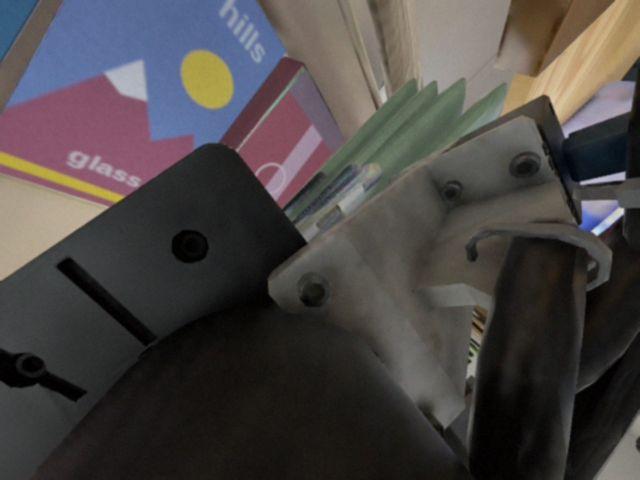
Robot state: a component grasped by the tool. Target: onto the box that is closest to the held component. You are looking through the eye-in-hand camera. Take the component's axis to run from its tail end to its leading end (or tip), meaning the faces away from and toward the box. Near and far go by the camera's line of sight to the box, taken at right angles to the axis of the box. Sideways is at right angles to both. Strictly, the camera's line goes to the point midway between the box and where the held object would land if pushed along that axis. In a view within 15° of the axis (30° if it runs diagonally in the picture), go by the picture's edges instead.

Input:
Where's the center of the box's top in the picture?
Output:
(269, 176)
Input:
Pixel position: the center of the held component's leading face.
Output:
(326, 211)
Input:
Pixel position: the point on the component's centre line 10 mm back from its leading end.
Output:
(334, 218)
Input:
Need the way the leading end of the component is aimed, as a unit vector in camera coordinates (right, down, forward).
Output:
[-0.61, -0.65, 0.46]
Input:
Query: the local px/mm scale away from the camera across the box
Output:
0.8
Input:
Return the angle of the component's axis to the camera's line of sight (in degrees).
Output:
59 degrees
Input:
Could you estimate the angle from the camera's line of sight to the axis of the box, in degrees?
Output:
38 degrees
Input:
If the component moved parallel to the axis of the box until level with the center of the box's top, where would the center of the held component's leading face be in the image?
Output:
(281, 167)
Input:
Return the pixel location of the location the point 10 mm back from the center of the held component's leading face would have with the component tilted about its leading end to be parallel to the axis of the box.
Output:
(333, 218)
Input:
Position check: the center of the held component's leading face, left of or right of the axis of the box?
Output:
Right
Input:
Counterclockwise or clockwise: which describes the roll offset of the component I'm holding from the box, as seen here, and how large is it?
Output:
Clockwise, 6°.
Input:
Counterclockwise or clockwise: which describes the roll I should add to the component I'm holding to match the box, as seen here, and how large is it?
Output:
Counterclockwise, 6°.
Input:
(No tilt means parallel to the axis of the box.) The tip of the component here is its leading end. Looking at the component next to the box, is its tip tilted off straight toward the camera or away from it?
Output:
Its tip is tilted off toward the camera.
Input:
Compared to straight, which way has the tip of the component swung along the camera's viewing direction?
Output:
Toward the camera
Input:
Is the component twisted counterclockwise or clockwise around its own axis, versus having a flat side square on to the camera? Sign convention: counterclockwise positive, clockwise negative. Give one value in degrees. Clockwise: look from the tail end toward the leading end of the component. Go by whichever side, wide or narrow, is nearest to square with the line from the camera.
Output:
-4
